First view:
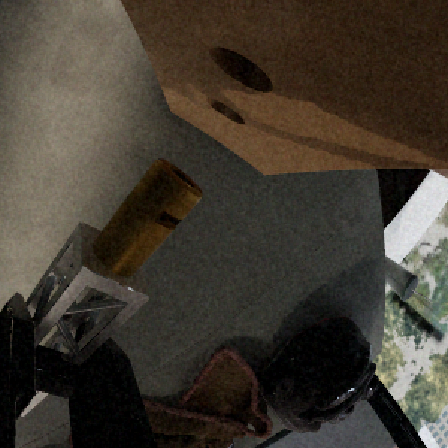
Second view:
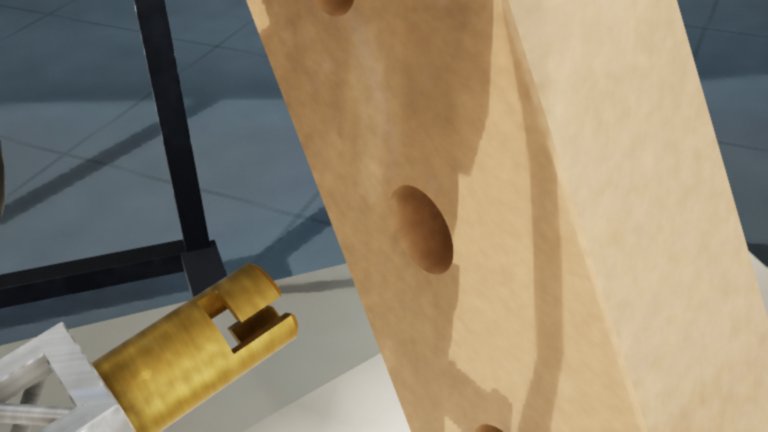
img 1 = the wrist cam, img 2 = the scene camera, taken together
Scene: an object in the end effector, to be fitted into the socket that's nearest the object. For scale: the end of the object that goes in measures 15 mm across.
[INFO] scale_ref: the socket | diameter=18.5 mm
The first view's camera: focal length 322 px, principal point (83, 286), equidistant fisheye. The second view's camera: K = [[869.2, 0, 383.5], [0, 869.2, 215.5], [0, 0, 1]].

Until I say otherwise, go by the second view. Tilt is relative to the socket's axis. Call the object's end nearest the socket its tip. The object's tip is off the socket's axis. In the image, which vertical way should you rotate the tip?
Down

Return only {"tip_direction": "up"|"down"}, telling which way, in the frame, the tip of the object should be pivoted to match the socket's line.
{"tip_direction": "down"}

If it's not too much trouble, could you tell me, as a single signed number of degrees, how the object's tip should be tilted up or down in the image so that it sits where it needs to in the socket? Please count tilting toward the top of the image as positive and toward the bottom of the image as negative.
-6.1°

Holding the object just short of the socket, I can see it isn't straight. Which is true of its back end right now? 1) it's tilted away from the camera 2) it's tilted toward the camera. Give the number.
1

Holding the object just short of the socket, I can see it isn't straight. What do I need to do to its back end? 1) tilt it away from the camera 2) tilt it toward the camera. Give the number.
2

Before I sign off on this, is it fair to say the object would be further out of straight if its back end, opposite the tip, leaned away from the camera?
Yes

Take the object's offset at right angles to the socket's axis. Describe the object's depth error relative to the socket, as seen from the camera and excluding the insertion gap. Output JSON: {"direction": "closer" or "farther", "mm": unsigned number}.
{"direction": "closer", "mm": 2.1}

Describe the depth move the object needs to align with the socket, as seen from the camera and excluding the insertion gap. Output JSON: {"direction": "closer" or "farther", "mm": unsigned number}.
{"direction": "farther", "mm": 2.1}

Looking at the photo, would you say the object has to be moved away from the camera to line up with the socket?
Yes

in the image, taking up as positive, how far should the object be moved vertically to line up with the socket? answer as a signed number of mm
-1.2 mm

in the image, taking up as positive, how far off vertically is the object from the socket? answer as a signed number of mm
+1.2 mm

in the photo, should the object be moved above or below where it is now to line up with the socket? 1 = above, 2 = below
2
